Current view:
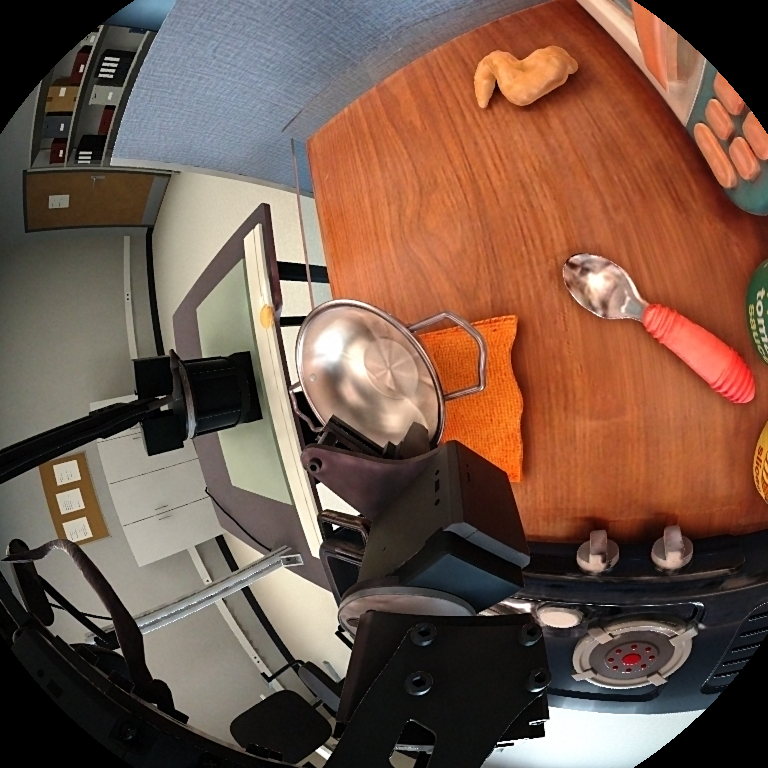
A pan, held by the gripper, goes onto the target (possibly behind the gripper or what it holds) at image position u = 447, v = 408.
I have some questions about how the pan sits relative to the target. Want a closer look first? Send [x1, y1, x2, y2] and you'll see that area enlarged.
[230, 130, 660, 560]
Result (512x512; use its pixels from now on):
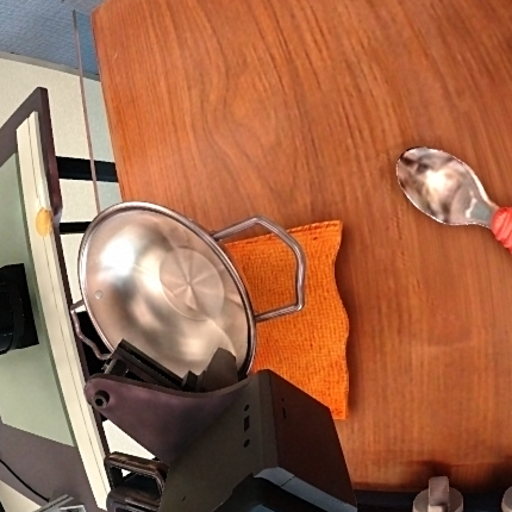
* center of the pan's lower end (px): (191, 284)
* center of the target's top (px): (259, 331)
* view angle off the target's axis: 31°
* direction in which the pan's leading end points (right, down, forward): [0.57, -0.43, 0.70]
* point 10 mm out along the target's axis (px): (250, 335)
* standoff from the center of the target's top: 32.9 mm
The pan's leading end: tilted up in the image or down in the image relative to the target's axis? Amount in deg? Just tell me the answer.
up, 16°
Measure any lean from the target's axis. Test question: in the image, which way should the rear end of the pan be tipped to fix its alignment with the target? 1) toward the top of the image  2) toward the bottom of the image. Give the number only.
1
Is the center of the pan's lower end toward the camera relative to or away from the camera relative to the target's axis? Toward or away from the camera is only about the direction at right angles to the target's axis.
away
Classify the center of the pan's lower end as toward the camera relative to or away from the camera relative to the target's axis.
away
